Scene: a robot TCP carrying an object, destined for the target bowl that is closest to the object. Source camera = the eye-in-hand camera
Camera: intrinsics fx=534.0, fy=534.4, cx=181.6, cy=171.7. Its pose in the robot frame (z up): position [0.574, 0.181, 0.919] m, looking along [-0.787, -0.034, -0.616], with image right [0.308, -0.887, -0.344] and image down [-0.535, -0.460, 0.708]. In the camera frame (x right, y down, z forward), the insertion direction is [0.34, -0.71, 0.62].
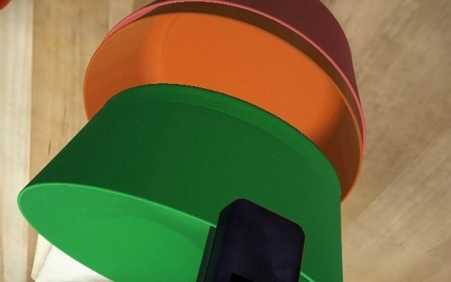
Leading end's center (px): (217, 161)
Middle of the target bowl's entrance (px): (213, 140)
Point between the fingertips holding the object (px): (260, 221)
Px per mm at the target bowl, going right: 2.4
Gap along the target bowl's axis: 15 mm
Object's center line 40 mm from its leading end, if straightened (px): (182, 241)

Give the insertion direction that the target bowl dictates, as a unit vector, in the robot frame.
[0.00, 0.00, -1.00]

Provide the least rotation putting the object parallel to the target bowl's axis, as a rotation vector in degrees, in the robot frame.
[-3, 14, 0]

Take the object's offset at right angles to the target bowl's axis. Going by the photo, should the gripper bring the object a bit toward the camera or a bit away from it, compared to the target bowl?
A bit away from the camera, 6 mm.

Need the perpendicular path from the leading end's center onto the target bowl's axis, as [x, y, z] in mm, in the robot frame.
[-6.3, 4.2, 0.0]

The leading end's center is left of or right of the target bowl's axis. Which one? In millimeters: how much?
Right, 5 mm

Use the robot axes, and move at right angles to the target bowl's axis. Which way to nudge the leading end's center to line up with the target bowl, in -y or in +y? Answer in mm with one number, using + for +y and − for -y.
4

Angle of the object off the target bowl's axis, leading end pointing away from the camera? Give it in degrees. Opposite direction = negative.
-14

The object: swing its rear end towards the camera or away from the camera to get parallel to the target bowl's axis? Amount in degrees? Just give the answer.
Towards, 14°
